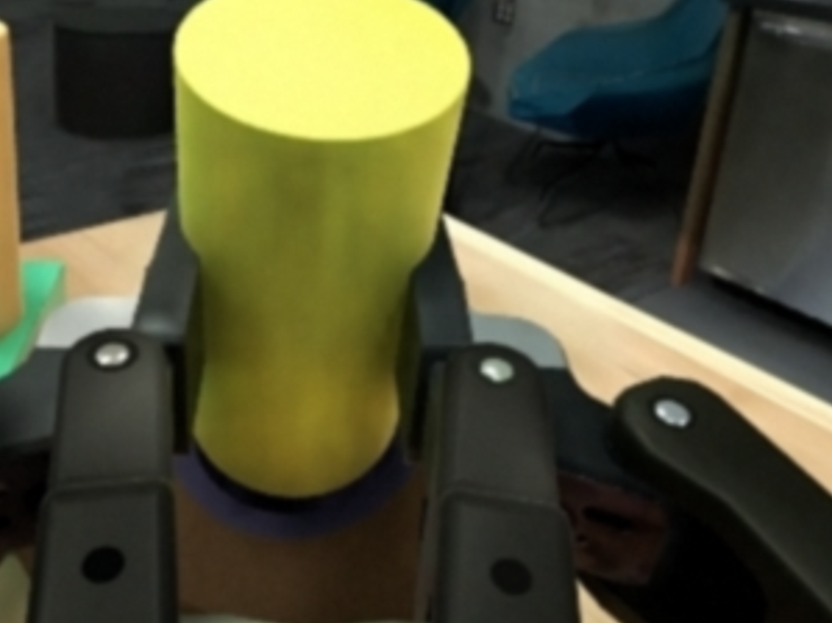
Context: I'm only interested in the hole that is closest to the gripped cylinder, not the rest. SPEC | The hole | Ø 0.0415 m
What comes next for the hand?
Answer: Swing the gripped cylinder's back end 8° left, pivoting on its leading end. Move the gripped cylinder 3 mm away from the camera. Then guide it straight in.
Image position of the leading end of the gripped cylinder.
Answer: (294, 397)
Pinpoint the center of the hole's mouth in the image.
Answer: (297, 406)
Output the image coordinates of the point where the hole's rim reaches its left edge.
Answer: (186, 425)
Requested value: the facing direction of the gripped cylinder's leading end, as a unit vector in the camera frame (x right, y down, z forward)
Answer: [-0.07, 0.78, 0.62]
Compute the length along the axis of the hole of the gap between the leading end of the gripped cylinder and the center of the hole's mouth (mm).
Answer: 7 mm
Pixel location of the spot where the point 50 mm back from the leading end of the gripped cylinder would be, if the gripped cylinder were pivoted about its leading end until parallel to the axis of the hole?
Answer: (264, 195)
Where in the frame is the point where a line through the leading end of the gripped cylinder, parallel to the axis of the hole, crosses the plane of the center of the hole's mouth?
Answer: (298, 418)
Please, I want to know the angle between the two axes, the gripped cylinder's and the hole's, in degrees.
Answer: 8°
